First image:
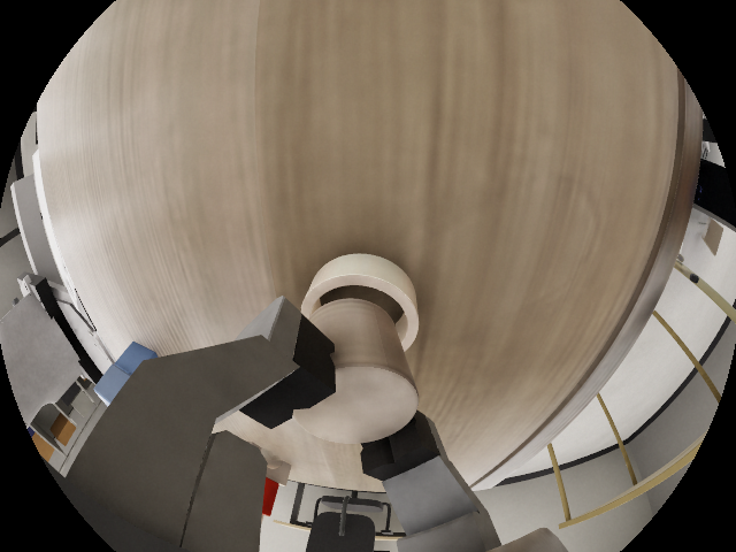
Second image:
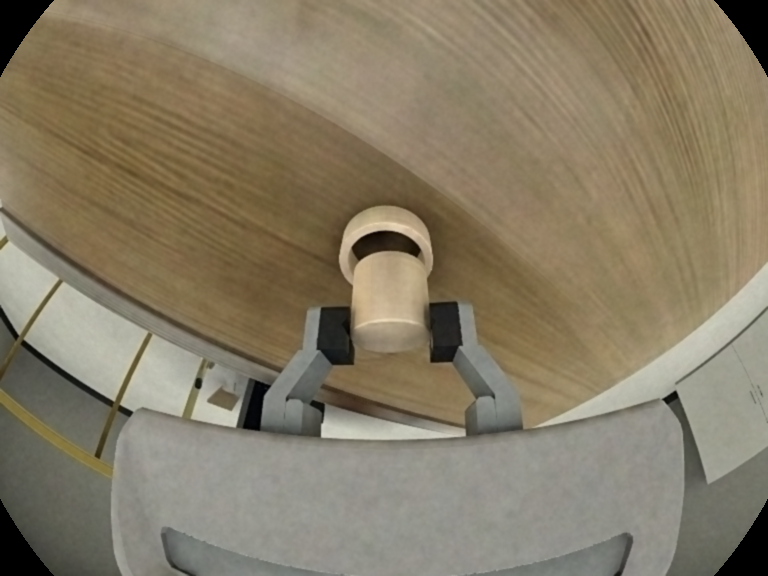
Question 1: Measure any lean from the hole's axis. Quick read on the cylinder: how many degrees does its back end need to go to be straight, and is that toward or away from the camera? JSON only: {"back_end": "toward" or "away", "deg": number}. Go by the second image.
{"back_end": "toward", "deg": 13.1}

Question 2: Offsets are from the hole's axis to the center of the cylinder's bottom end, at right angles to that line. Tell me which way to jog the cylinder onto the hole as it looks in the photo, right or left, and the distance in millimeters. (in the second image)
Left, 1.9 millimeters

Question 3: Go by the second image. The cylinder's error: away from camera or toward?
Toward the camera.

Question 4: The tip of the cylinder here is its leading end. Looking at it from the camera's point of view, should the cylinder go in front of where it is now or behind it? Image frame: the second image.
behind
